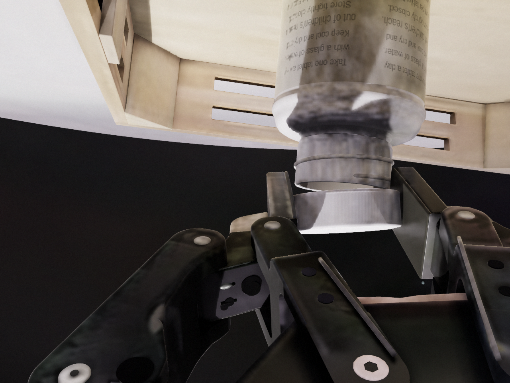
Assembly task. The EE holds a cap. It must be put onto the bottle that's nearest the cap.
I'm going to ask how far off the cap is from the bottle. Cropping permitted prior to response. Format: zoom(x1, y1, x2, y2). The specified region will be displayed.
zoom(260, 110, 440, 290)
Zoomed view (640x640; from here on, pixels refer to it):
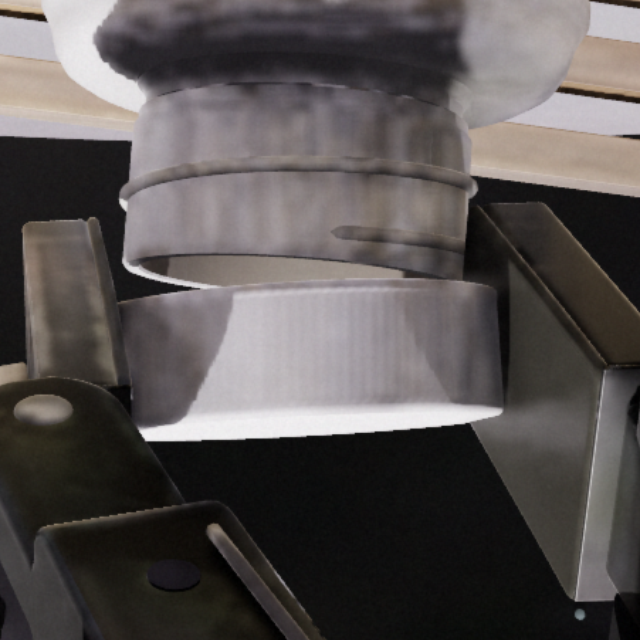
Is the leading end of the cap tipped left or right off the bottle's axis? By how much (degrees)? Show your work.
Leading end at (285, 308)
10 mm back along its center line: (291, 412)
If it were straight, that would be at (277, 412)
The difference has a component of 14.2 px right
At about 10.62 px/mm, that's 14.2 / 10.62 = 1.3 mm
Its back end leans asin(1.3 / 10) = 7° that way, so its leading end points left
So: Left, 7 degrees
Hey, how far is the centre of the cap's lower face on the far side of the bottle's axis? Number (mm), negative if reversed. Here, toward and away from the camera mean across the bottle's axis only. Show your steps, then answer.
Leading end at (285, 308), bottle at (289, 278)
Gap along the axis ≈ 4.6 mm
Pushed straight on, it lands at (288, 261)
Its miss has a component of 16.7 px toward the camera
Scale that way ≈ 1.3 px/mm
Offset = 16.7 / 1.3 = 12.8 mm
So: -12.8
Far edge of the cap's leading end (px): (283, 330)
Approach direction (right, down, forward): [0.09, -0.99, 0.11]
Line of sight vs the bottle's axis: 83 degrees
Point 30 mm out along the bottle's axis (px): (269, 569)
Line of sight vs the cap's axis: 83 degrees
